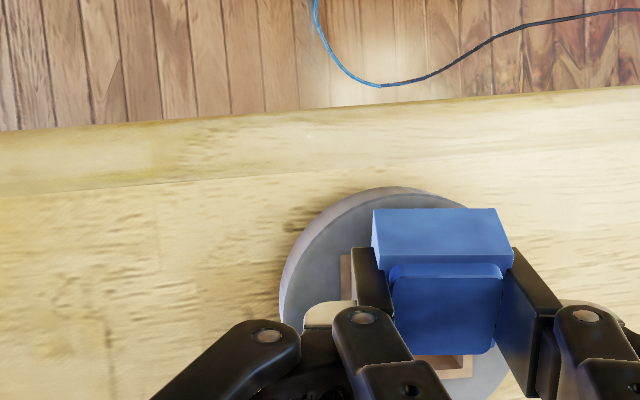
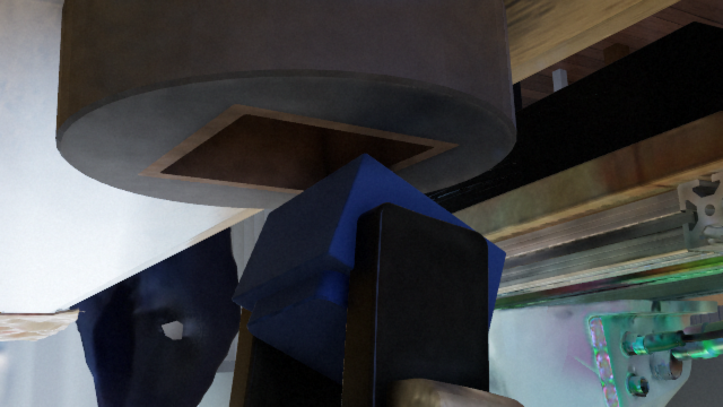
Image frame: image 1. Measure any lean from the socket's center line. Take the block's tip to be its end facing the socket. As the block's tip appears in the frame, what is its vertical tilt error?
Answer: Tip tilted up
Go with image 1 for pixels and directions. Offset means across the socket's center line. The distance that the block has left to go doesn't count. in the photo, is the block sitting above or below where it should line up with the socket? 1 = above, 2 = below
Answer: 1
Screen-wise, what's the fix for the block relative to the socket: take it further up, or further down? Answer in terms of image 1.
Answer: Take it further down on the screen.
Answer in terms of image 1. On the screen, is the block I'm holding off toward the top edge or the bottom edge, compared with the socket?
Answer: top
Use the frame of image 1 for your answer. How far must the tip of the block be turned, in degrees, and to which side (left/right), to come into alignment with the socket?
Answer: 5 degrees, left
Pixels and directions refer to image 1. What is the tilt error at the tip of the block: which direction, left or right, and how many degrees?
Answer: Right, 5°
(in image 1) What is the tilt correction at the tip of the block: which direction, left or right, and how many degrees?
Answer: Left, 5°
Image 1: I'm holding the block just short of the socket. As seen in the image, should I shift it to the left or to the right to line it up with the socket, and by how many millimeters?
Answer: To the left, 3.0 mm
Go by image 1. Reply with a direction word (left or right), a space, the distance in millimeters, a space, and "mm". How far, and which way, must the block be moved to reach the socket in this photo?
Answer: left 3.0 mm
